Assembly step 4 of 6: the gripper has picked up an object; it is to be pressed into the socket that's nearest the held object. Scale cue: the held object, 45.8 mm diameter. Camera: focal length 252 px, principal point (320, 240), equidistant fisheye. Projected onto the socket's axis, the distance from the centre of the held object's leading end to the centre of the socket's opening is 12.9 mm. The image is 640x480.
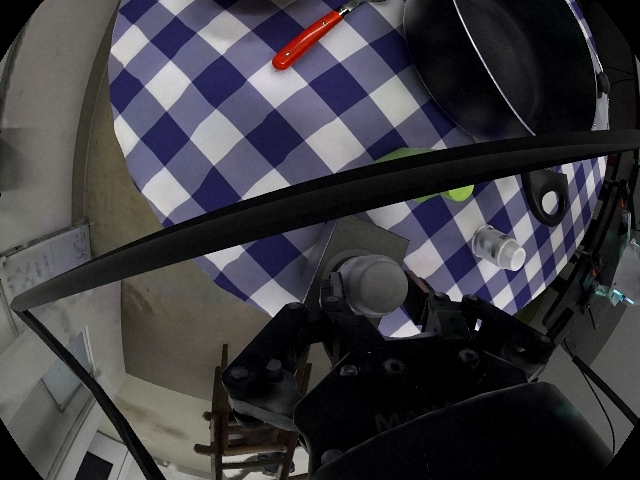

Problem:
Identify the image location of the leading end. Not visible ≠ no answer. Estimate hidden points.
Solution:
(362, 284)
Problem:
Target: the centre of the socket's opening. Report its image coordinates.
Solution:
(356, 283)
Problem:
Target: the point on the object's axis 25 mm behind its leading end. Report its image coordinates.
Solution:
(368, 285)
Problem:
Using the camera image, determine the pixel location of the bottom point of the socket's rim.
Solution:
(355, 310)
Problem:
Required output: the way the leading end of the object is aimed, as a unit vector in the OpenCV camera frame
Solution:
[0.00, 0.15, 0.99]
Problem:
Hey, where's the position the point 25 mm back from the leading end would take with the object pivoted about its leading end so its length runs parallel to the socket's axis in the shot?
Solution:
(371, 285)
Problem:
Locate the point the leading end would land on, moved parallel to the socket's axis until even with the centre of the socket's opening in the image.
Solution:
(358, 283)
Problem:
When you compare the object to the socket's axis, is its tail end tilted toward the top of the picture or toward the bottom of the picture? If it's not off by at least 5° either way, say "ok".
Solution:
ok
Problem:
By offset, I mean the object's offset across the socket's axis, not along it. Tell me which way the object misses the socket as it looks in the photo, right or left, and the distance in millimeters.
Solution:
Right, 2.1 millimeters
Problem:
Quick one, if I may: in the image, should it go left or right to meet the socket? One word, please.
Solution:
left
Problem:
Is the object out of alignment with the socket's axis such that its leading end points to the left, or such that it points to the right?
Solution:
right
